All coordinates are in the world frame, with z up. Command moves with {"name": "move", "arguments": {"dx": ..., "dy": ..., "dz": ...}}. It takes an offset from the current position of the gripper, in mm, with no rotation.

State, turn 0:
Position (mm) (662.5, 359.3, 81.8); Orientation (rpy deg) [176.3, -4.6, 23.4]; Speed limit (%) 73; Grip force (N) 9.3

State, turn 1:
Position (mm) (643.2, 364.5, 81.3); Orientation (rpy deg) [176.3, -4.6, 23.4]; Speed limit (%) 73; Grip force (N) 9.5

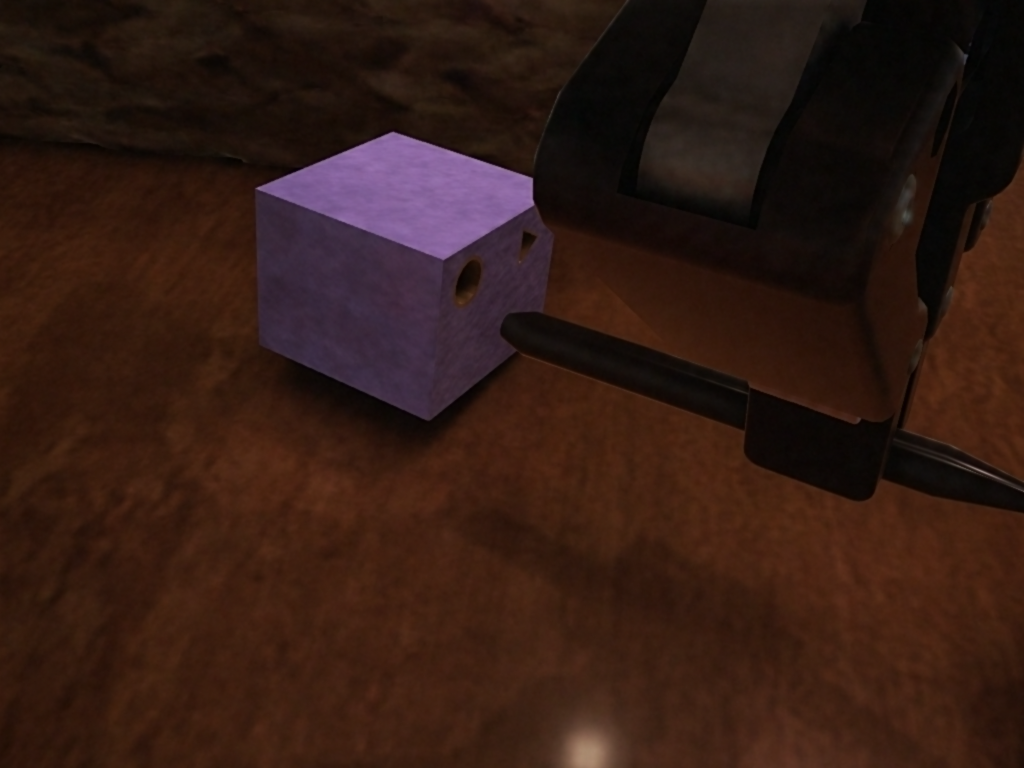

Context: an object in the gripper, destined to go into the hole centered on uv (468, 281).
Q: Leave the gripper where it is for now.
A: {"name": "move", "arguments": {"dx": 0.0, "dy": 0.0, "dz": 0.0}}
